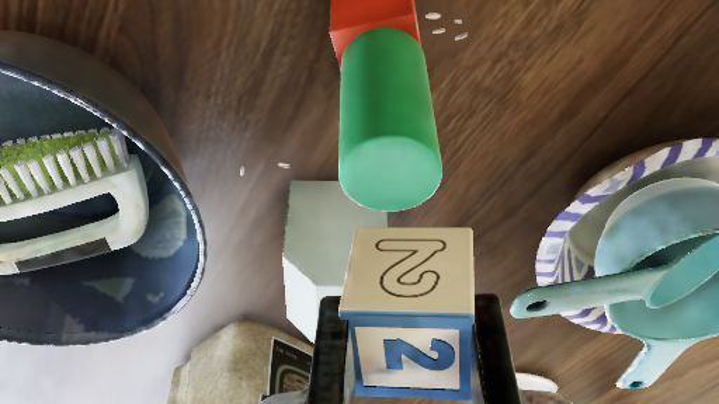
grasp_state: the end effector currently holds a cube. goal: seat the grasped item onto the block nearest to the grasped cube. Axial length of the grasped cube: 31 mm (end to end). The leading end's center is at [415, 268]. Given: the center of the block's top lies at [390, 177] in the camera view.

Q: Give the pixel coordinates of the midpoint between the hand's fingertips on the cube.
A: [408, 319]

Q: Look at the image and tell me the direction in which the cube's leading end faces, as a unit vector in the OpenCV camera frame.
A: [0.12, -0.61, 0.78]

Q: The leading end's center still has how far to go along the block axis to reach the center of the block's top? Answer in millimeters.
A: 19.6 mm

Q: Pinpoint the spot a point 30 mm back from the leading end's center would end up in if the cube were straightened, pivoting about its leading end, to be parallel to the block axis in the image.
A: [424, 365]

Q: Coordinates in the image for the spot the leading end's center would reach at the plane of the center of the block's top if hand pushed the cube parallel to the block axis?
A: [410, 217]

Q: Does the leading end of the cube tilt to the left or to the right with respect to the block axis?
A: right

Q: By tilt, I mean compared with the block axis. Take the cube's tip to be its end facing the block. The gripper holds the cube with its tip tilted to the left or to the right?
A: The tip is tilted to the right.

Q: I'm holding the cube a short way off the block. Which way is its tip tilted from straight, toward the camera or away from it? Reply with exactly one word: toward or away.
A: away

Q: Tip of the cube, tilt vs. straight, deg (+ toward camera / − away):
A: -7°

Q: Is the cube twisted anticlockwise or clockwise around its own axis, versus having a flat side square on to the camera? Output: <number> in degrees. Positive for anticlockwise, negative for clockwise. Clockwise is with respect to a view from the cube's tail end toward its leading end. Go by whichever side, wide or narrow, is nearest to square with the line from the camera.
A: +6

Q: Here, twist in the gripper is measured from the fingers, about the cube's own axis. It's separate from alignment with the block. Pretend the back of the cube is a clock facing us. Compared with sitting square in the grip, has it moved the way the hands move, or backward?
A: It has moved backward, 2°.

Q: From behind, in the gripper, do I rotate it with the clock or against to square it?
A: with

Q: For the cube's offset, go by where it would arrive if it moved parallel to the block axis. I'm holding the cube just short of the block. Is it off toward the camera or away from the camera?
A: It's off away from the camera.

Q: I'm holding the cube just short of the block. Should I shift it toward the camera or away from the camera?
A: I should shift it toward the camera.

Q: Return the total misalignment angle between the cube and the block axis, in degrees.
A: 10°
